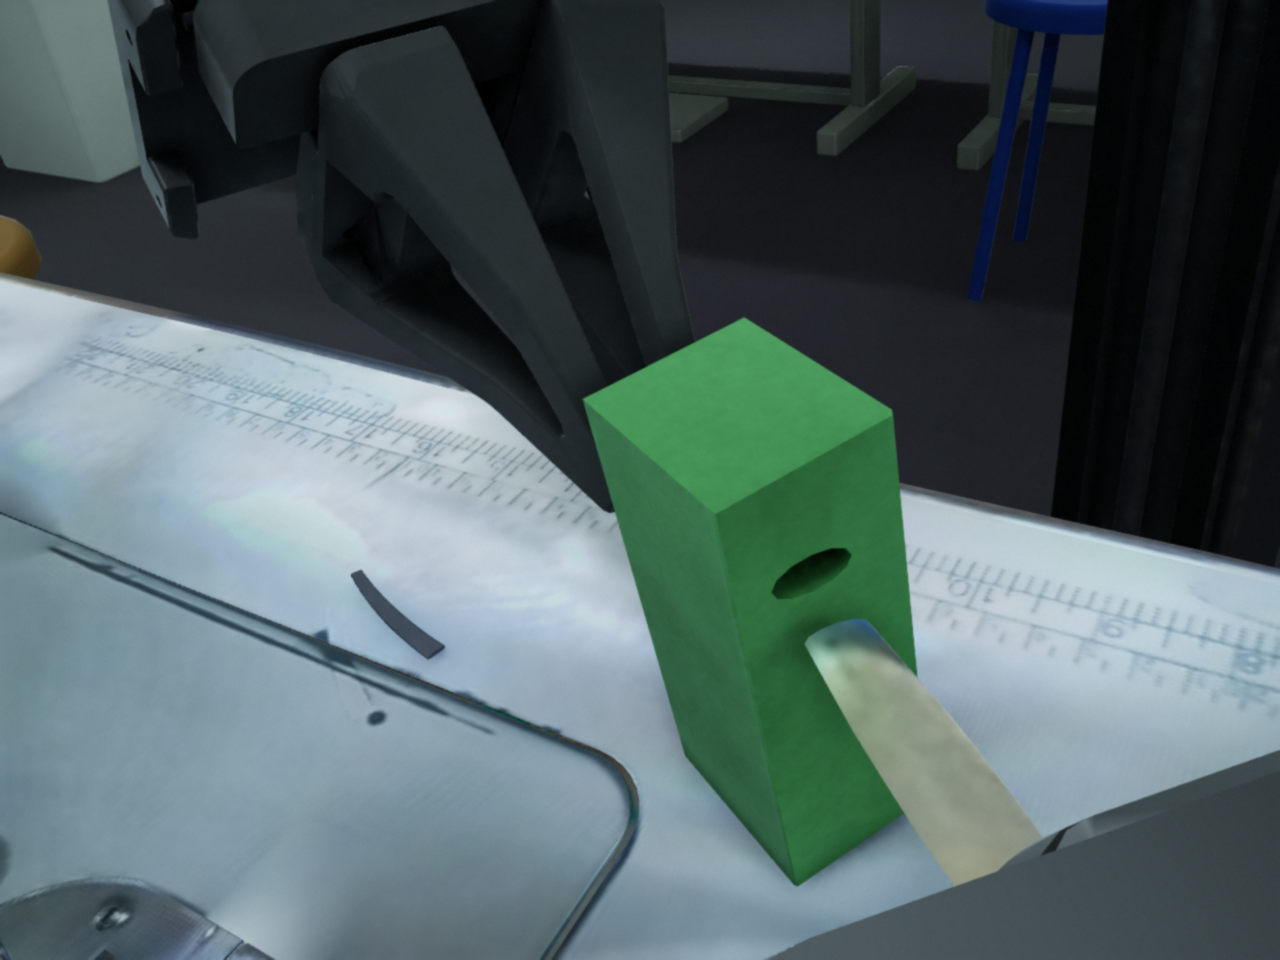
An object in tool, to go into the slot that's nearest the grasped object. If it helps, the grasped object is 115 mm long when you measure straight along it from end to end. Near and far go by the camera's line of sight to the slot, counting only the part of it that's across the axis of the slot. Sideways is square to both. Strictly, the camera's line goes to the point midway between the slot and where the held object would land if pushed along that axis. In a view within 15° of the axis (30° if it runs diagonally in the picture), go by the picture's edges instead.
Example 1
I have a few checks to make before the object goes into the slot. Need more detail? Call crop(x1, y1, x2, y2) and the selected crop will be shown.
crop(660, 460, 1100, 900)
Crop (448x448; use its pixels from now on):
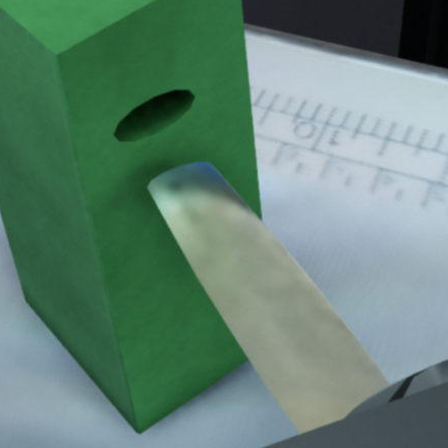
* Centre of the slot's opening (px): (154, 115)
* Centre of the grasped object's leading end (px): (180, 176)
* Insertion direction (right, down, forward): [-0.50, -0.45, 0.74]
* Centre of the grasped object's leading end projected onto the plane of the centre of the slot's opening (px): (156, 155)
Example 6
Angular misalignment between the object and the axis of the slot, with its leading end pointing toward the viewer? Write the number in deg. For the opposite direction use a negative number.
-6
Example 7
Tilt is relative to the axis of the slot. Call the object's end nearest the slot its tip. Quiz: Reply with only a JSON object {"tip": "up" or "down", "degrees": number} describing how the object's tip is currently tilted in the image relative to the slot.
{"tip": "up", "degrees": 10}
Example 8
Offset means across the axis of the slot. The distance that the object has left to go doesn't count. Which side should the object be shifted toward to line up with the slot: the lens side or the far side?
the lens side
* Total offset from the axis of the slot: 7.4 mm
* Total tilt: 12°
